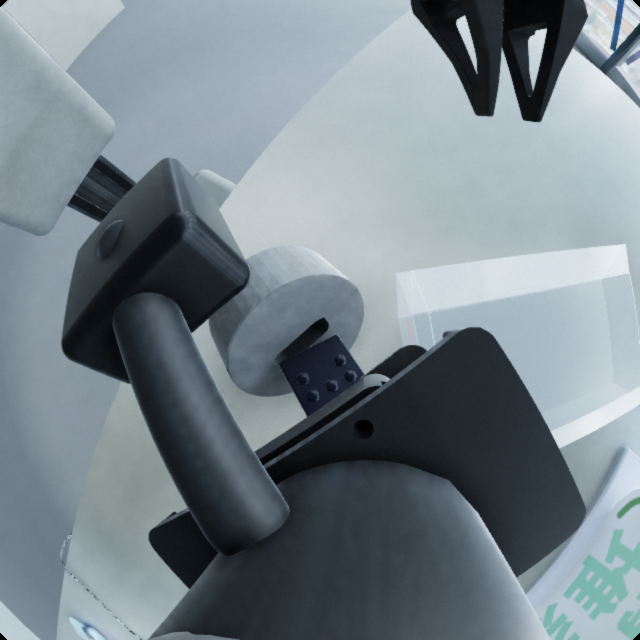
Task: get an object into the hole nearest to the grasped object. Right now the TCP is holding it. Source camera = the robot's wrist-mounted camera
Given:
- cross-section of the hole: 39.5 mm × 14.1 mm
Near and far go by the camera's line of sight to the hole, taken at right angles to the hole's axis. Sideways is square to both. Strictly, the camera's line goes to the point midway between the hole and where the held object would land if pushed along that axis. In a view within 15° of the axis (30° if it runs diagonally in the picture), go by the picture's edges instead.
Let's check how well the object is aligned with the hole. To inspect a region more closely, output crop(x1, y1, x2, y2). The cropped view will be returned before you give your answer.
crop(260, 290, 380, 410)
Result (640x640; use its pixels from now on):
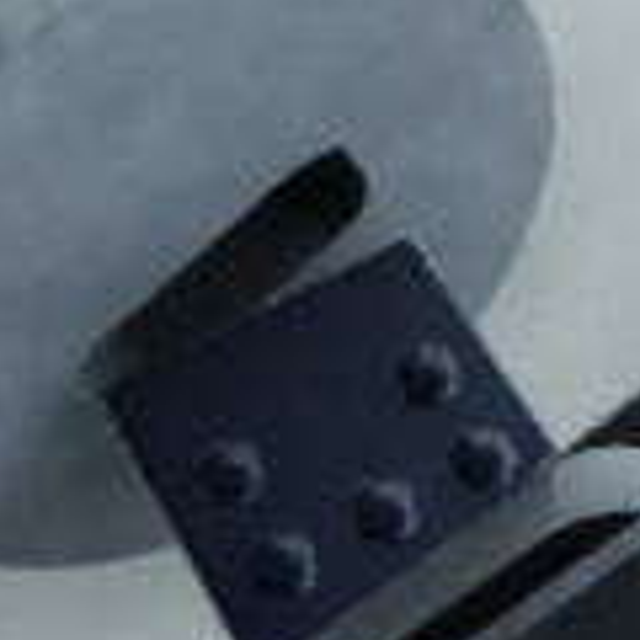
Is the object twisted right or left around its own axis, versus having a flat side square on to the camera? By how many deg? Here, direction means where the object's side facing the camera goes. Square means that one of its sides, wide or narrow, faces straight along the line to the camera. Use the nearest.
right, 10.6°
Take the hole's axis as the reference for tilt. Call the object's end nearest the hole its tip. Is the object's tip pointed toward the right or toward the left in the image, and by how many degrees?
Toward the right, 5.6°
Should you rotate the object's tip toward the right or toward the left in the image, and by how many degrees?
Toward the left, 5.6°
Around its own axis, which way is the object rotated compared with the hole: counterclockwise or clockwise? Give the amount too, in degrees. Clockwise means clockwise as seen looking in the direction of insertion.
clockwise, 20.7°
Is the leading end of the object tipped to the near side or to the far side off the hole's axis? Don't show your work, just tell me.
near side
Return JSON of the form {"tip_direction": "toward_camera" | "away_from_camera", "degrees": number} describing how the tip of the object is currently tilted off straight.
{"tip_direction": "toward_camera", "degrees": 10.3}
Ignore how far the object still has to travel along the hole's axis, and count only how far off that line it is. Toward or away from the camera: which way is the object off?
Away from the camera
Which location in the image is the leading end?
(258, 326)
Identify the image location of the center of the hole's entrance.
(223, 286)
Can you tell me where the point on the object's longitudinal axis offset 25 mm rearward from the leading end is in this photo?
(372, 513)
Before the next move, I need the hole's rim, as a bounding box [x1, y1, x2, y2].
[69, 145, 366, 410]
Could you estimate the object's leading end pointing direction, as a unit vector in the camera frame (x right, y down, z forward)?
[-0.48, -0.73, 0.49]
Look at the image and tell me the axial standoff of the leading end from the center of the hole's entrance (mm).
5 mm
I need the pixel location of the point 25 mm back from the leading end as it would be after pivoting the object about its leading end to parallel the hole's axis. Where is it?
(381, 485)
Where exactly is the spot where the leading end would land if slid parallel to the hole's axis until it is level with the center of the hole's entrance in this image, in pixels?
(236, 298)
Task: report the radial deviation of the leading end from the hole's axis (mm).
3 mm
